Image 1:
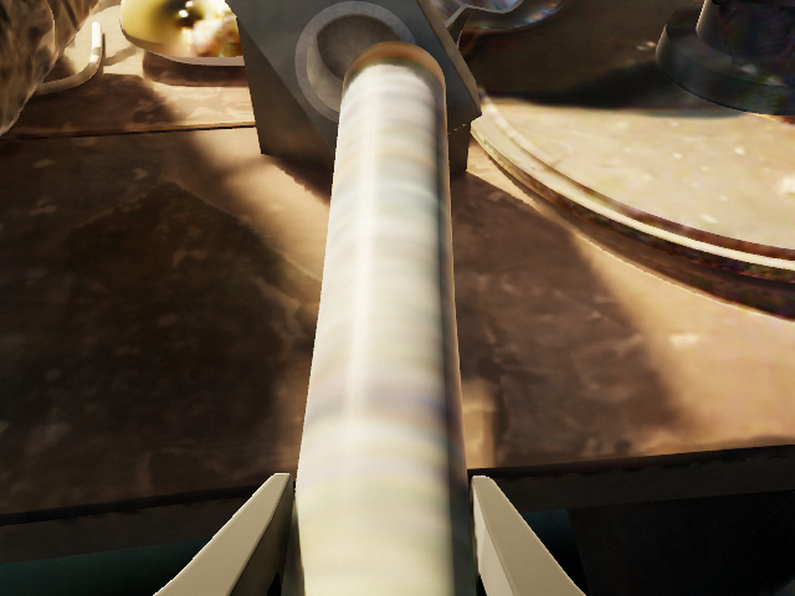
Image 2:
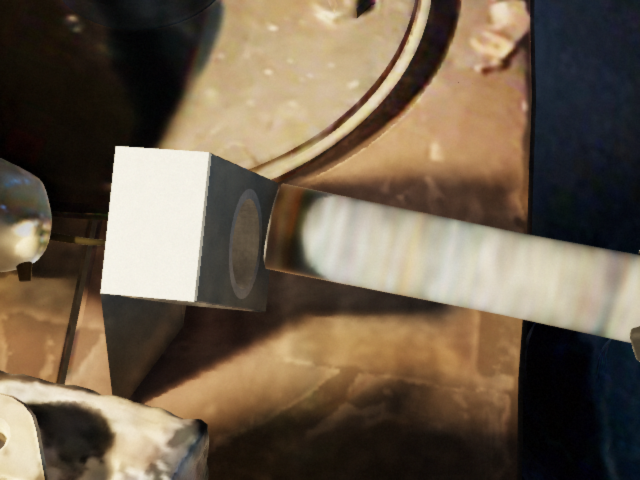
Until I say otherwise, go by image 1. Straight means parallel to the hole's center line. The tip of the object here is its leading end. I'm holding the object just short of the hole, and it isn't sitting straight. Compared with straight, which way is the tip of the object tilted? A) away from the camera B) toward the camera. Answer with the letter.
B
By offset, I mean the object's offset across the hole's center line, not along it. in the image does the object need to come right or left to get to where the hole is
left
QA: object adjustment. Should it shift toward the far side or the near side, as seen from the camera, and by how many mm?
Near side, 2 mm
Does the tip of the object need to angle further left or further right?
Further right
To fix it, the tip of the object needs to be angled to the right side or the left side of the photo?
It needs to be angled to the right side.
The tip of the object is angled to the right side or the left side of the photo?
It is angled to the left side.
